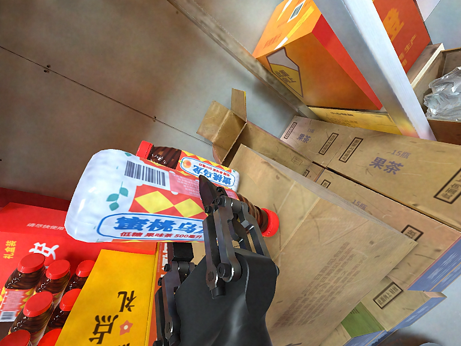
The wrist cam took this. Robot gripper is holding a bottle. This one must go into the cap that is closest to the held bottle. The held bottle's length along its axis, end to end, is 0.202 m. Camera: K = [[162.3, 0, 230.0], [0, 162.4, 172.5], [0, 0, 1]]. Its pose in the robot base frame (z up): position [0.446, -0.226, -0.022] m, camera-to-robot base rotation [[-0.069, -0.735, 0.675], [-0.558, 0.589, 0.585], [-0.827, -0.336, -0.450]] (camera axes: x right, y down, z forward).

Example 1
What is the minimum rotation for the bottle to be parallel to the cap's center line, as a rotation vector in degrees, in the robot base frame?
[-6, 8, 0]

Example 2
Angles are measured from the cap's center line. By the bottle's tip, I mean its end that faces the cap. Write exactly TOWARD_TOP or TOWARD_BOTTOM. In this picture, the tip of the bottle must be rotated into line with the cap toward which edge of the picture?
TOWARD_BOTTOM

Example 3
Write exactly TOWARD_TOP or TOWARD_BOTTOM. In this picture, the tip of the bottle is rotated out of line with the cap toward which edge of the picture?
TOWARD_TOP

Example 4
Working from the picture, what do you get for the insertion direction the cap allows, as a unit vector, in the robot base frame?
[0.00, 0.00, -1.00]

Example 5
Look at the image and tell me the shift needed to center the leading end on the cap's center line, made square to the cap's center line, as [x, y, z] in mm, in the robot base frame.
[0.1, 0.3, 0.0]

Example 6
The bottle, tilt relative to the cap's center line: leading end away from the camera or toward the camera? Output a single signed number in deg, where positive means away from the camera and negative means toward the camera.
10

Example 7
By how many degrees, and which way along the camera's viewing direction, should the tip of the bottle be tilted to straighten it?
10° toward the camera

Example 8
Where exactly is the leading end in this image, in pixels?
(258, 220)

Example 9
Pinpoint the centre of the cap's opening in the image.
(261, 221)

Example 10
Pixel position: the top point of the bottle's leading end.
(260, 209)

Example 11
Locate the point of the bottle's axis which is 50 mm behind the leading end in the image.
(233, 216)

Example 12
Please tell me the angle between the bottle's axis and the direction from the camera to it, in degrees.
39°

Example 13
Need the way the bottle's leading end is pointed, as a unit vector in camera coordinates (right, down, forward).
[0.74, 0.29, 0.60]

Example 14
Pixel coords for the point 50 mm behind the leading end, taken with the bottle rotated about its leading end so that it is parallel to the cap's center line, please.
(230, 212)

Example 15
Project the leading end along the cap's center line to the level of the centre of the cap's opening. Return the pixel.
(261, 221)
